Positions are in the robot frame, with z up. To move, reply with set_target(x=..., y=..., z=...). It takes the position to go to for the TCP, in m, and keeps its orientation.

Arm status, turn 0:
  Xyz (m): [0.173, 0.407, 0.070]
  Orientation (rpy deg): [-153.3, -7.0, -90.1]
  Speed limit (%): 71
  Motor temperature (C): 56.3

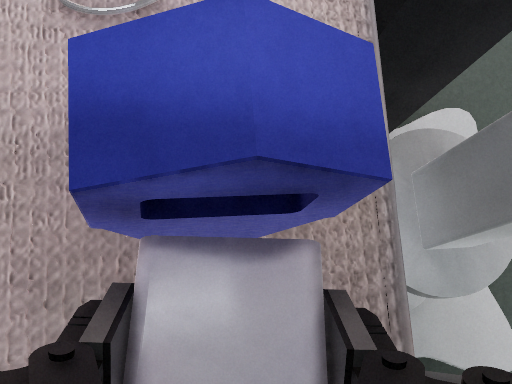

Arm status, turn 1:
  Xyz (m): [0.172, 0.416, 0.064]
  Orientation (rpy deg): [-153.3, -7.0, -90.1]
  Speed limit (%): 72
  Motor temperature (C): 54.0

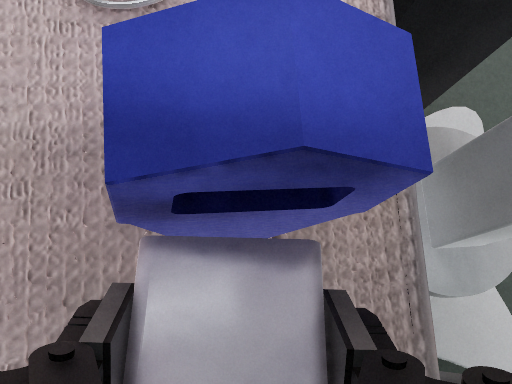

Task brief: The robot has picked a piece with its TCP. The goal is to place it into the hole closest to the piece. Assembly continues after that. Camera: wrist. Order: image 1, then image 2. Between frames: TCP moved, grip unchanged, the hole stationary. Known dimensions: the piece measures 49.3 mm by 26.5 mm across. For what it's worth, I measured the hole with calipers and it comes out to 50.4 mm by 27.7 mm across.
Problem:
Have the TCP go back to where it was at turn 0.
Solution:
set_target(x=0.173, y=0.407, z=0.070)
